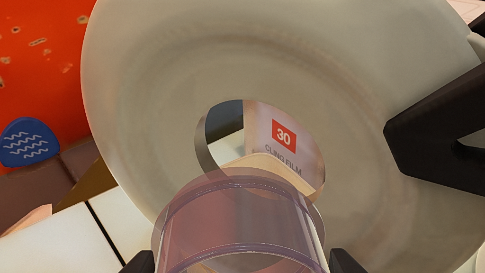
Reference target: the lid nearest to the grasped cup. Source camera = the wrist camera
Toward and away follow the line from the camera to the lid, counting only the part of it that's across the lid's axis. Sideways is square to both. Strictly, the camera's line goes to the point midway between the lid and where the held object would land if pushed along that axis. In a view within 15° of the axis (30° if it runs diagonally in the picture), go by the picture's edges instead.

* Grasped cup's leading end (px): (237, 224)
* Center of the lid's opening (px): (248, 173)
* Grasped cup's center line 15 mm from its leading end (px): (240, 266)
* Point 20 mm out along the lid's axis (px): (220, 217)
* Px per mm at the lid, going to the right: 3.3
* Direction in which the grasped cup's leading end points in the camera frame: [-0.06, -0.53, 0.85]
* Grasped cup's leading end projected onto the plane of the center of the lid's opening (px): (259, 186)
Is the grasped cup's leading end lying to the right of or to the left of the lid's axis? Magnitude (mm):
Right, 5 mm
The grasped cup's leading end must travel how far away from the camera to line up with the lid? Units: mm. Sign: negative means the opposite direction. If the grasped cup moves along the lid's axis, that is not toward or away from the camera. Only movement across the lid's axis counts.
-2
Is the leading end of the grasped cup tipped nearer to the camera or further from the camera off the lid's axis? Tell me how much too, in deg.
Further, 15 deg
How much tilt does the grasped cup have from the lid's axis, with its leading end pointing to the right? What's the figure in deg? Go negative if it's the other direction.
-23
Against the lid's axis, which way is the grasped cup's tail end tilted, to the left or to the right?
Right
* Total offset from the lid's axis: 6 mm
